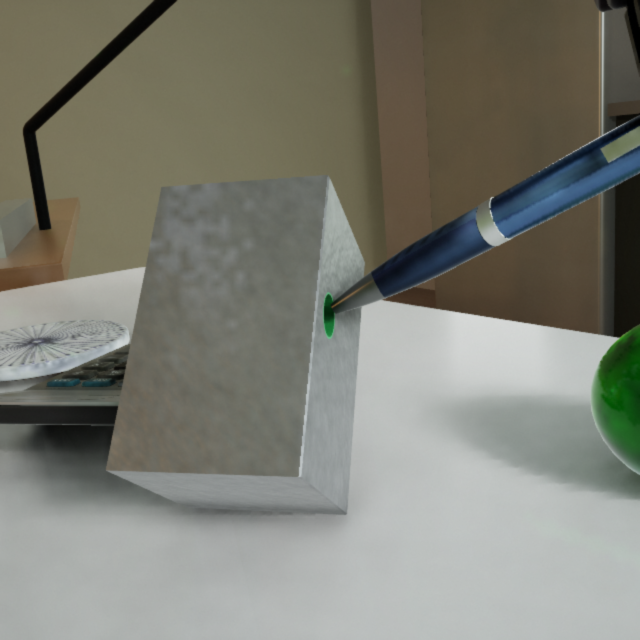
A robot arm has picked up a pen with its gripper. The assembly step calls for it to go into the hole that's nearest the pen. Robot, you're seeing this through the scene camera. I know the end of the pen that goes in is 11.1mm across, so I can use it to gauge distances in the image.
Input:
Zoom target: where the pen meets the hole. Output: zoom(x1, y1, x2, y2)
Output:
zoom(260, 240, 440, 420)
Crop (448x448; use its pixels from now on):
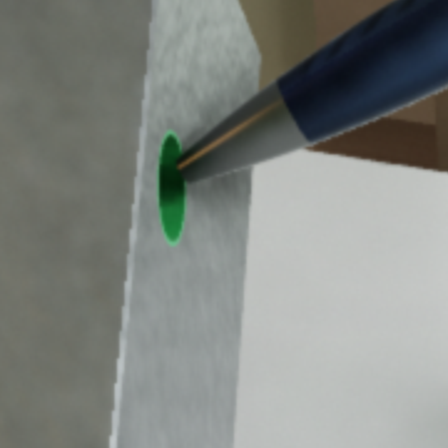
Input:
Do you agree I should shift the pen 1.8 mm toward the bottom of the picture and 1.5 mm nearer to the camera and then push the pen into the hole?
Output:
Not yet. Tilt the pen's back end 26° toward the bottom of the picture, pivoting on its leading end. Then make that move, and slide it straight in.
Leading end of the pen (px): [183, 171]
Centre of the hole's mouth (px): [172, 188]
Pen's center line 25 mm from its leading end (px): [379, 65]
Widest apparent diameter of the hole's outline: 107 px
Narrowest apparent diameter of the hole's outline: 26 px
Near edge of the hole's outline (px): [158, 188]
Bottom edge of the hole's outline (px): [173, 242]
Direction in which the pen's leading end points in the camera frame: [-0.86, 0.46, 0.23]
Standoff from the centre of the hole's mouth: 0.9 mm
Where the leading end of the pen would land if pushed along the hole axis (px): [175, 172]
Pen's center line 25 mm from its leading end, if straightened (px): [405, 166]
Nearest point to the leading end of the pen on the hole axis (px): [180, 188]
